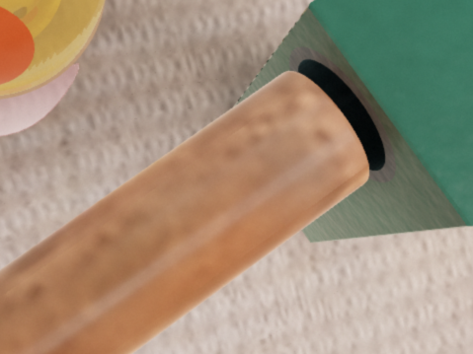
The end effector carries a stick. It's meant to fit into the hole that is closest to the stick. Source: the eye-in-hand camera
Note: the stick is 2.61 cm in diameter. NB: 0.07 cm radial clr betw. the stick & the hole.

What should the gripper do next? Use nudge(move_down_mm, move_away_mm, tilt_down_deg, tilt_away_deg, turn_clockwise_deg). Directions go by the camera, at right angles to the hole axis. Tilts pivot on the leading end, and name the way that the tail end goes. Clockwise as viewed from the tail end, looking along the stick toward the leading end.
nudge(-0.1, 10.8, 0, -1, 0)
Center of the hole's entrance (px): x=339, y=115
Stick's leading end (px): x=326, y=126
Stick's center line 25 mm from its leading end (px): x=220, y=201
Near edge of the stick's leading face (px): x=344, y=113
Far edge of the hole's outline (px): x=322, y=128
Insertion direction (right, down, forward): [0.81, -0.56, 0.15]
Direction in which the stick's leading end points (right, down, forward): [0.81, -0.57, 0.13]
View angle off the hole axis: 70 deg
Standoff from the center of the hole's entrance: 0.007 m
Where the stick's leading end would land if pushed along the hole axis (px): x=355, y=105
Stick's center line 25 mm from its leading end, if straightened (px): x=220, y=200
